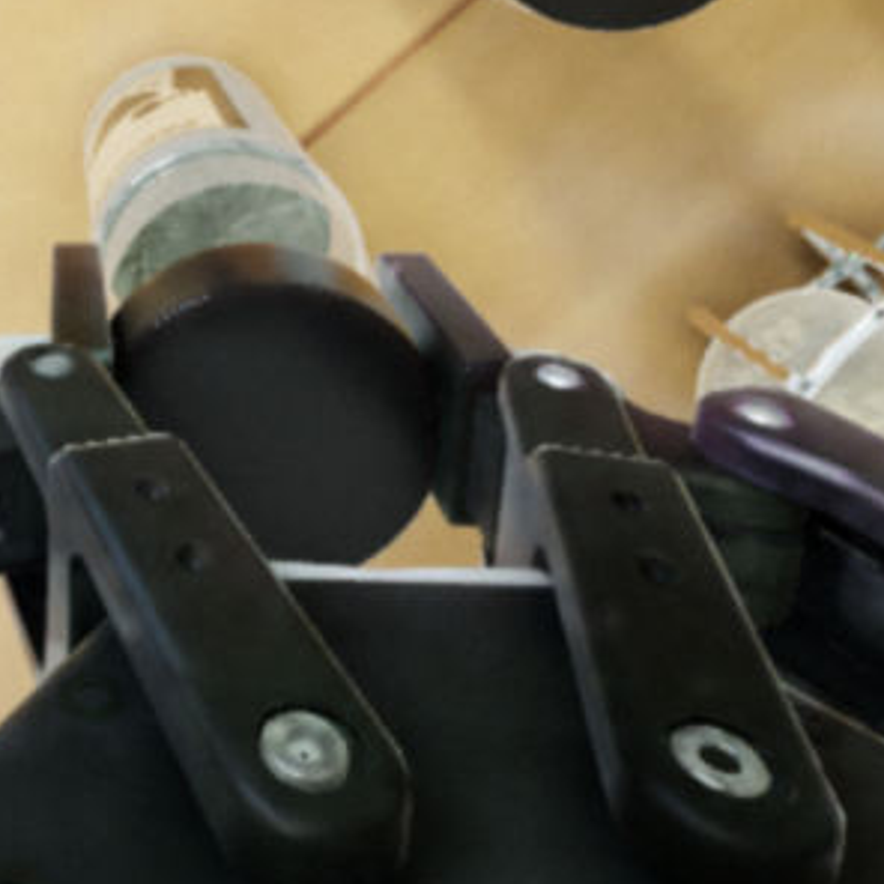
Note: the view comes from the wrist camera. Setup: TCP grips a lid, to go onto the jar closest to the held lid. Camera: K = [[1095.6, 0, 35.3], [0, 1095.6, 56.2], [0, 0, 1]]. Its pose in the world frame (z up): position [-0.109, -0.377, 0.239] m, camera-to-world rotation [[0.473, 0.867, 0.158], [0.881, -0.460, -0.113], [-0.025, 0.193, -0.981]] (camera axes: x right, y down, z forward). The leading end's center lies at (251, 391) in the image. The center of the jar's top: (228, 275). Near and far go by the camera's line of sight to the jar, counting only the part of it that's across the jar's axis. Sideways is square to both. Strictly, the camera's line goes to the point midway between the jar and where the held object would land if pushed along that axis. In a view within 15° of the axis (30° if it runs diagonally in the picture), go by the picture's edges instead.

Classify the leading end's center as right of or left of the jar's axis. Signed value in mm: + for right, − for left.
-2.6
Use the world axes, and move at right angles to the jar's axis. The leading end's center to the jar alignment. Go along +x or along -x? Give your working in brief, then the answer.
Move right ≈ 2.6 mm, along [0.14, 0.99, 0.00]
Move farther from the camera ≈ -5.4 mm, along [0.99, -0.14, 0.00]
x: 2.6 × 0.14 + -5.4 × 0.99 = -5.0 mm
Answer: -x
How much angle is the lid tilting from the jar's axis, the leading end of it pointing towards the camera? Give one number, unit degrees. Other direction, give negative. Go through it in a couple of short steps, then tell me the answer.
If it were straight, the lid would be seen about 29° from end-on
It's seen about 33° from end-on
Its back end leans 33 - 29 = 4° farther from the camera, so its leading end points closer to the camera
Answer: 4
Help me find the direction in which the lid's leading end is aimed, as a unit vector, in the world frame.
[-0.05, 0.04, -1.00]
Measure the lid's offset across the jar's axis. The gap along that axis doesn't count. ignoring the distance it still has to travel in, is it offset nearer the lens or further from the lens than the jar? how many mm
further from the lens, 5.4 mm
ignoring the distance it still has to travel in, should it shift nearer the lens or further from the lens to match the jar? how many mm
nearer the lens, 5.4 mm
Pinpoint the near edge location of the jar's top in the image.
(184, 150)
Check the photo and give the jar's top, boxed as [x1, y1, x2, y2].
[91, 142, 366, 401]
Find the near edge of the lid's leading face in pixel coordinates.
(200, 250)
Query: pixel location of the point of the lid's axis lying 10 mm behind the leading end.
(264, 434)
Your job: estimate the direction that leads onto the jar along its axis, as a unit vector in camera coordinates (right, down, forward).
[0.02, -0.19, 0.98]
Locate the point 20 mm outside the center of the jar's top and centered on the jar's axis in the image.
(249, 330)
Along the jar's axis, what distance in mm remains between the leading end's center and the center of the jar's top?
26.3 mm
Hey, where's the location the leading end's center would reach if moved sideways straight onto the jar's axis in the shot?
(257, 350)
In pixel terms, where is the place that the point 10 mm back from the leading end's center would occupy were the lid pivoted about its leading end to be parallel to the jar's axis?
(265, 430)
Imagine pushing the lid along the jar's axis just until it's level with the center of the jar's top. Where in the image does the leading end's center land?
(224, 310)
